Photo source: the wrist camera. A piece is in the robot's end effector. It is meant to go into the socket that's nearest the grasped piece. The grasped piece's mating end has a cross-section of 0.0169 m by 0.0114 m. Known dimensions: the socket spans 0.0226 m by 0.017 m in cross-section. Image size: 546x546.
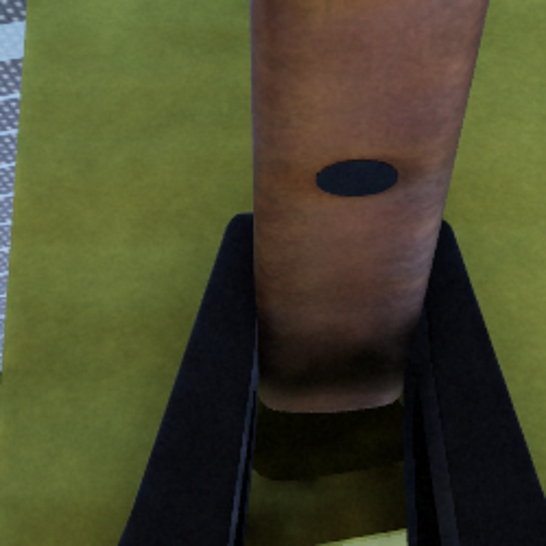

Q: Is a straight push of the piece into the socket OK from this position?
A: Not yet. Roll the piece 6° counterclockwise, as seen from its rear end. Then guide it straight in.
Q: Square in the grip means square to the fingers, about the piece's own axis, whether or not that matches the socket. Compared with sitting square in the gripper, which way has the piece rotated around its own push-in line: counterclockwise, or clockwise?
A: It has rotated counterclockwise, by 2 degrees.
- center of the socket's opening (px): [338, 393]
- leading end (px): [327, 364]
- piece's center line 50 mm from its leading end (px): [344, 177]
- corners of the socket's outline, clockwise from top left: [237, 334], [418, 308], [445, 455], [248, 489]
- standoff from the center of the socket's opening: 3.9 mm
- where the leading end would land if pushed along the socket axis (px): [327, 375]
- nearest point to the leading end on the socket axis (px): [339, 383]
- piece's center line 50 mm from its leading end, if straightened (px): [341, 165]
